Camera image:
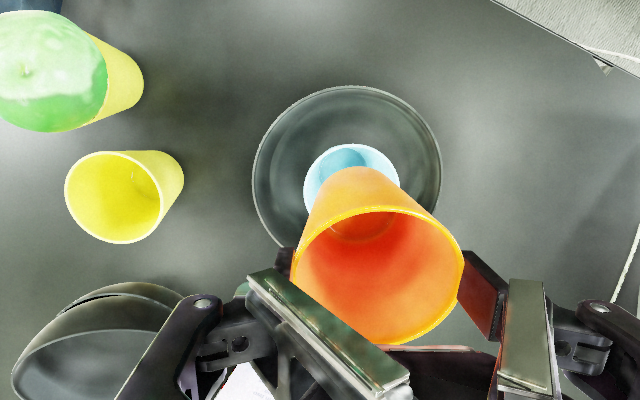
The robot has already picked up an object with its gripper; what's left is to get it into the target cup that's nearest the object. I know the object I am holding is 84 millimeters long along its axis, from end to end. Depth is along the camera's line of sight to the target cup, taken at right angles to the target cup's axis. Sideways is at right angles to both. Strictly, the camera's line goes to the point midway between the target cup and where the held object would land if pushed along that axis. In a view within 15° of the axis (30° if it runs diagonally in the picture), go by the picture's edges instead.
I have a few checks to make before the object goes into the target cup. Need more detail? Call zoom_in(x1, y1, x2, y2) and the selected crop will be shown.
zoom_in(210, 70, 460, 320)
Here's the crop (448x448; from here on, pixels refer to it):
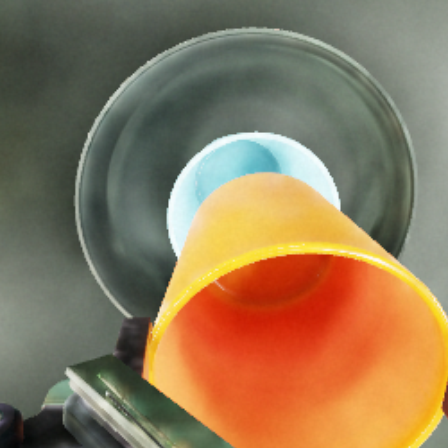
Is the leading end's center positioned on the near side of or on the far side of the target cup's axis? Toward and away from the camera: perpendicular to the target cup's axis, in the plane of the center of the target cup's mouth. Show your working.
Leading end at (262, 241), target cup at (254, 220)
Gap along the axis ≈ 50.3 mm
Pushed straight in, it lands at (248, 207)
Its miss has a component of 13.6 px to the near side
Scale that way ≈ 2.14 px/mm
Offset = 13.6 / 2.14 = 6.4 mm
Answer: Near side
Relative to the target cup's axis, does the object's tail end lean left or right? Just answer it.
Left
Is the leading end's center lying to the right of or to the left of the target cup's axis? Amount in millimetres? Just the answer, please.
Left, 0.2 mm
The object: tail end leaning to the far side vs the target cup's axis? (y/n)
Yes
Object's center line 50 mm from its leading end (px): (280, 313)
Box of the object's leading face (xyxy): [188, 171, 336, 304]
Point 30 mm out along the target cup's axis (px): (262, 239)
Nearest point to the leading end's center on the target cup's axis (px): (269, 255)
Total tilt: 8°
